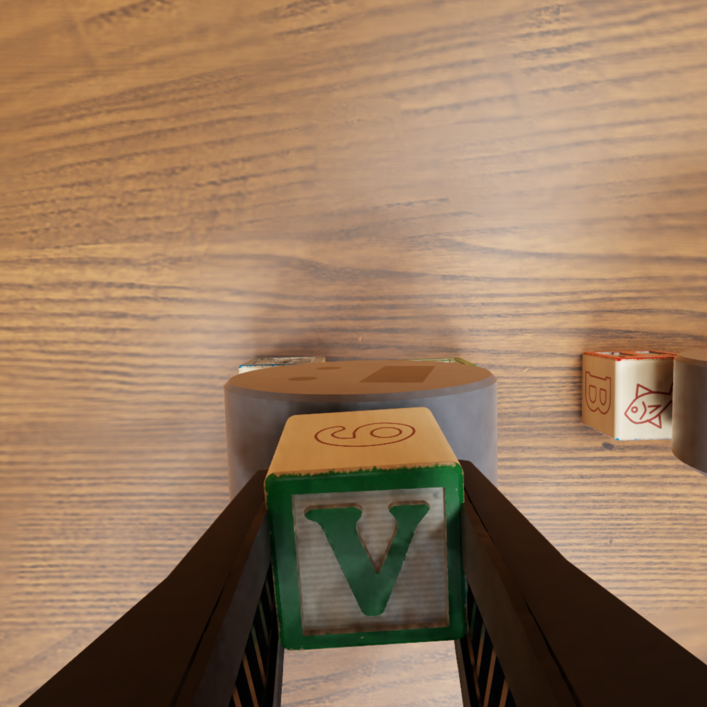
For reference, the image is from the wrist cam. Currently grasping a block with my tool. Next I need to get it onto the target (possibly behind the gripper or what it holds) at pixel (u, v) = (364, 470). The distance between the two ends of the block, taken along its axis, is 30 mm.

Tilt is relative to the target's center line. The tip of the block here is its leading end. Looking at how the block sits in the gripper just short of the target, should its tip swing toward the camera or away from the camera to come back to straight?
Its tip should swing 5.4° away from the camera.

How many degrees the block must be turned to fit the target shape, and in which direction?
1.8° clockwise

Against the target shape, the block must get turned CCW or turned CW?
CW
